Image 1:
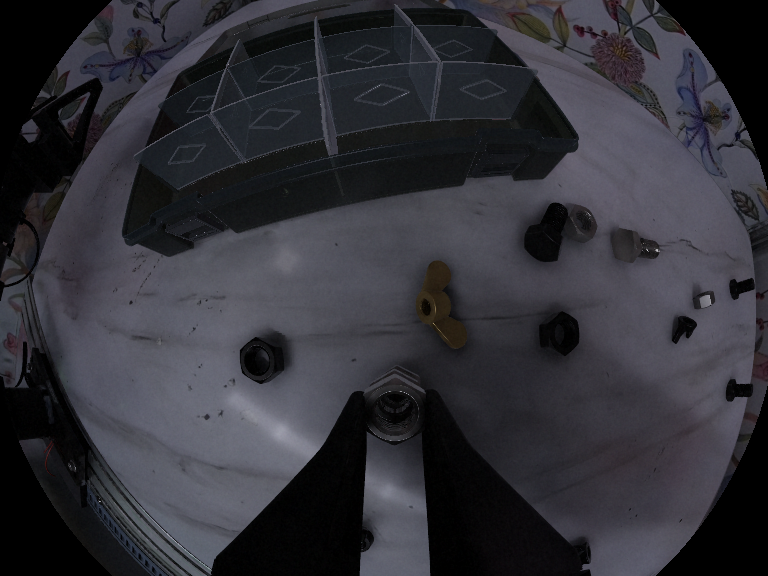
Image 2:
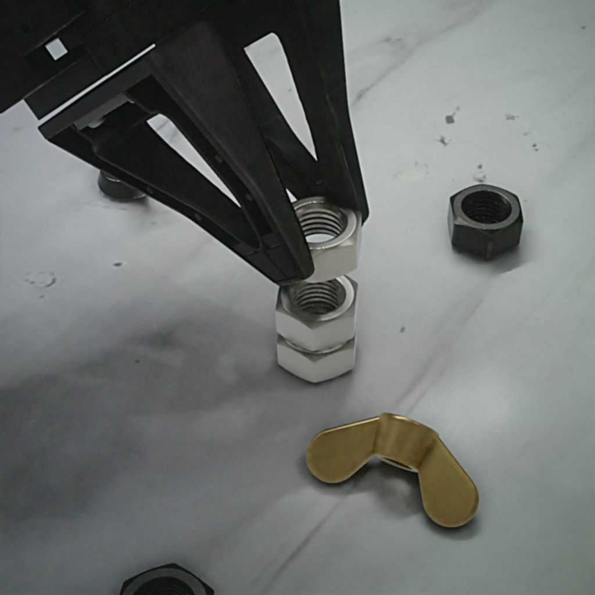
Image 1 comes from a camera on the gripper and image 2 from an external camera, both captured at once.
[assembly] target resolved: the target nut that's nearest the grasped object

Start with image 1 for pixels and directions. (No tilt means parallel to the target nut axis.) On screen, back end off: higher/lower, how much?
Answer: Lower, 3°

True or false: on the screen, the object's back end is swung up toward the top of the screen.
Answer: False
